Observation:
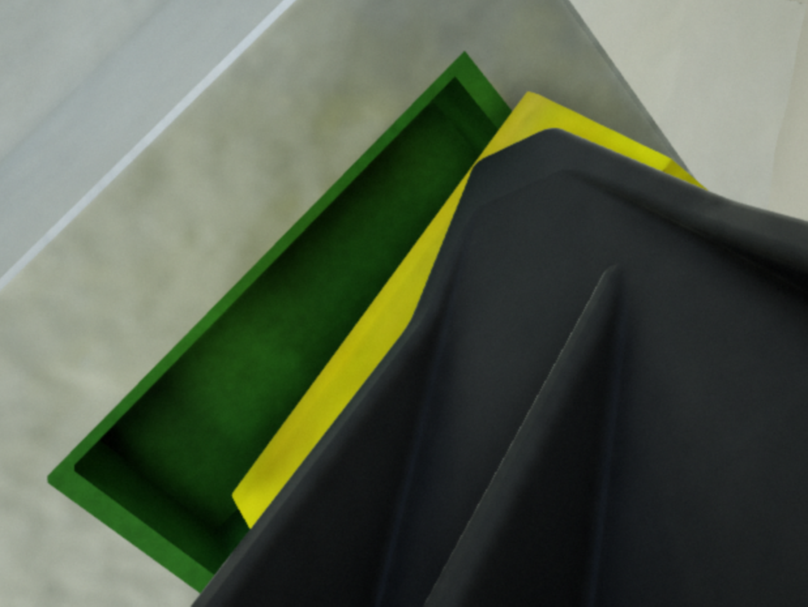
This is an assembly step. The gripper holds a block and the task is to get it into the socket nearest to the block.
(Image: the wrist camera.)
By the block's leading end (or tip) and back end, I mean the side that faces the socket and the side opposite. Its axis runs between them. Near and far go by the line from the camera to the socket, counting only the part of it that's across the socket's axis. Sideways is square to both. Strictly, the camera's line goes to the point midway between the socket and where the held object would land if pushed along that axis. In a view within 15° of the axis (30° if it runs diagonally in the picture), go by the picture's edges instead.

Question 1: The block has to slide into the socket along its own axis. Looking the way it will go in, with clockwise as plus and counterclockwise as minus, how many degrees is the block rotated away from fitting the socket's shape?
-9°
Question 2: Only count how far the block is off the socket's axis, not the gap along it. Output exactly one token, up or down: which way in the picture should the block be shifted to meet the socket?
down
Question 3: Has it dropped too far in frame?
No
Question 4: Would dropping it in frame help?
Yes
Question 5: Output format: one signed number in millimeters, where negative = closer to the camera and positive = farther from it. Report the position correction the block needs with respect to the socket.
-10.2
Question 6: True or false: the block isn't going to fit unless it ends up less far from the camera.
True
